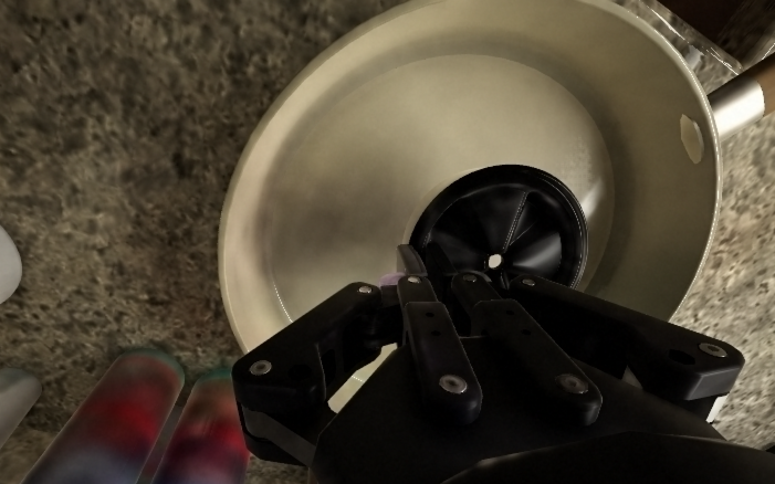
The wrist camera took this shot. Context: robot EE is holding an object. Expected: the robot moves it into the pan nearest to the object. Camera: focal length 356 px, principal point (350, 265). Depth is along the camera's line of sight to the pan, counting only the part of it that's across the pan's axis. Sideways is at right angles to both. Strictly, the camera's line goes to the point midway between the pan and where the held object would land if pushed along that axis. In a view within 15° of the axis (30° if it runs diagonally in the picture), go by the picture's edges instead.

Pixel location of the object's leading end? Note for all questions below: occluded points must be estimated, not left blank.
(478, 249)

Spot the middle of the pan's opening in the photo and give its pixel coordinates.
(468, 284)

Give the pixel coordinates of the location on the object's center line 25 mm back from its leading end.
(496, 265)

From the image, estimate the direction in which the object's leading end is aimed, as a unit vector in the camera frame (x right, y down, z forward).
[-0.03, -0.36, 0.93]

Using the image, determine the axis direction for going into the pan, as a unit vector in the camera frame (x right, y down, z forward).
[-0.06, -0.43, 0.90]

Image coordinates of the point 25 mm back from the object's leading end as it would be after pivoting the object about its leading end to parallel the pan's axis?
(497, 269)

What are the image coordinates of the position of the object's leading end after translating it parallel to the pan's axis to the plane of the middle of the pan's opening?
(475, 246)

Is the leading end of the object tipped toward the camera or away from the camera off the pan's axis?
Away

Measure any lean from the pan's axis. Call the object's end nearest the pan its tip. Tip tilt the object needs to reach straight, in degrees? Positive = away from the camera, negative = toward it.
-4°

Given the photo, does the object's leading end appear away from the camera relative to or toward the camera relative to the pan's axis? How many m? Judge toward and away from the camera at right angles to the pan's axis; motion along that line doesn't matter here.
Toward, 0.0174 m

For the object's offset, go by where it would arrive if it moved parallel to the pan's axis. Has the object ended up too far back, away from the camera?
No

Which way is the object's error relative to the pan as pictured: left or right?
Right

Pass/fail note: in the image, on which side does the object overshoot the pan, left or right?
Right
